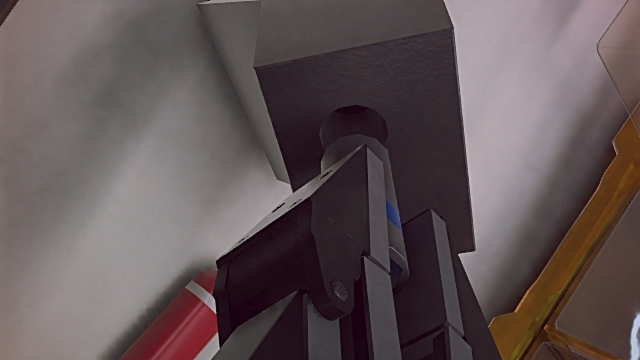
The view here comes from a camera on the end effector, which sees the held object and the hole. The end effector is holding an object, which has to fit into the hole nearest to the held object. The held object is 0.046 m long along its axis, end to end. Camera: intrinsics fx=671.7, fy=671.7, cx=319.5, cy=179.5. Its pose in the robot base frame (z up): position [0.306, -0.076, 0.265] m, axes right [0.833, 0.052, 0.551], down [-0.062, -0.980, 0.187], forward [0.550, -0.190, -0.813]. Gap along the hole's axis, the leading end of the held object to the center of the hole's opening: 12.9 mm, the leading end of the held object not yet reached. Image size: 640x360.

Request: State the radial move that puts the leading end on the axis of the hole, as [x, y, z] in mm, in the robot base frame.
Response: [-0.2, 0.9, 0.4]
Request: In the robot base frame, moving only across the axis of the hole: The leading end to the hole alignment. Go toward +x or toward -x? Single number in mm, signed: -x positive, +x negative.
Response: 0.2
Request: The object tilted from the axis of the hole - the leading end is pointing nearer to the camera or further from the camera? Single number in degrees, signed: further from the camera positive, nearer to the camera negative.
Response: 3
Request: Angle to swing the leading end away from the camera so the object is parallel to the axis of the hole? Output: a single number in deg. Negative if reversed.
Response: -3
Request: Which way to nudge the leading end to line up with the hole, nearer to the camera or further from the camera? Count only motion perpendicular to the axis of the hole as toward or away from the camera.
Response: Nearer
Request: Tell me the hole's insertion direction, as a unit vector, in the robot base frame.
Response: [0.46, 0.46, -0.76]
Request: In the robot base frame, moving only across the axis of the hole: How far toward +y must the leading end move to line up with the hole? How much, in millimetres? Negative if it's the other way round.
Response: 0.9
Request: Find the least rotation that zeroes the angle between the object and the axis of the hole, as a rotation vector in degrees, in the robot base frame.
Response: [3, 0, 2]
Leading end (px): x=355, y=162
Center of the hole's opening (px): x=353, y=134
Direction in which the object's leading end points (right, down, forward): [-0.01, -0.58, 0.82]
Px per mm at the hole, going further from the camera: 2.8
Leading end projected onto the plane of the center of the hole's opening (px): x=353, y=136
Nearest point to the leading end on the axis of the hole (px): x=356, y=160
